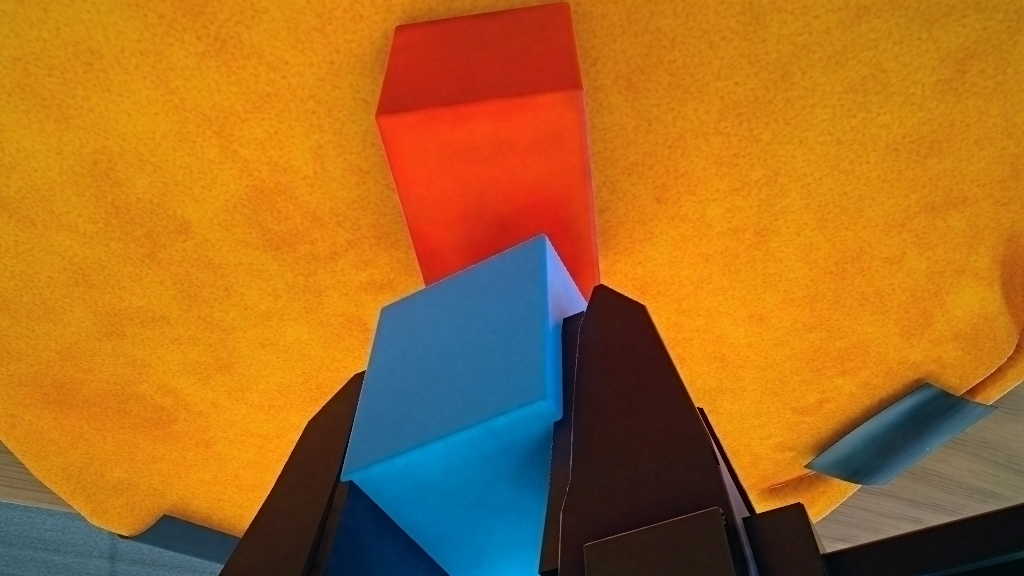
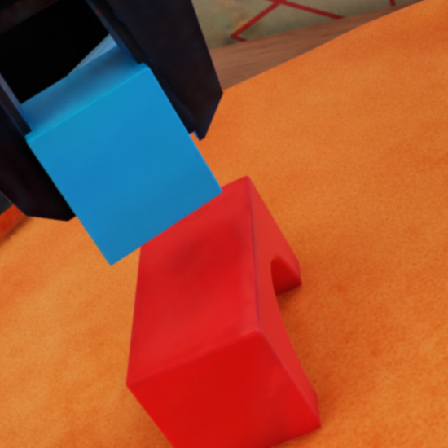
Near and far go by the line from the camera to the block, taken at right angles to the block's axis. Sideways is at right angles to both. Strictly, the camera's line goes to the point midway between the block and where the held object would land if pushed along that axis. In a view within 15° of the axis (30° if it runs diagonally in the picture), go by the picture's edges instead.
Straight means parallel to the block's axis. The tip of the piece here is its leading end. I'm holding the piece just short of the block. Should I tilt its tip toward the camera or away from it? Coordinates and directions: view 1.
Toward the camera.

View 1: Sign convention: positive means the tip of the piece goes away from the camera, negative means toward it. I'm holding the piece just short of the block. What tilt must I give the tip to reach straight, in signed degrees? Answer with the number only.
-5

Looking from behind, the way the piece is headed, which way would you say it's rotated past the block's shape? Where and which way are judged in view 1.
Counterclockwise.

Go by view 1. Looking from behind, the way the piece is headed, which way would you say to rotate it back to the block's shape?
Clockwise.

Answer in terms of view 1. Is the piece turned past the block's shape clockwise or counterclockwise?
counterclockwise

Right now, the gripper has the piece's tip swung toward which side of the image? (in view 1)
Right

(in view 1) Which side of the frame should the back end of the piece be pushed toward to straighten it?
Right

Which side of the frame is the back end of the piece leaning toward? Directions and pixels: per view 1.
Left
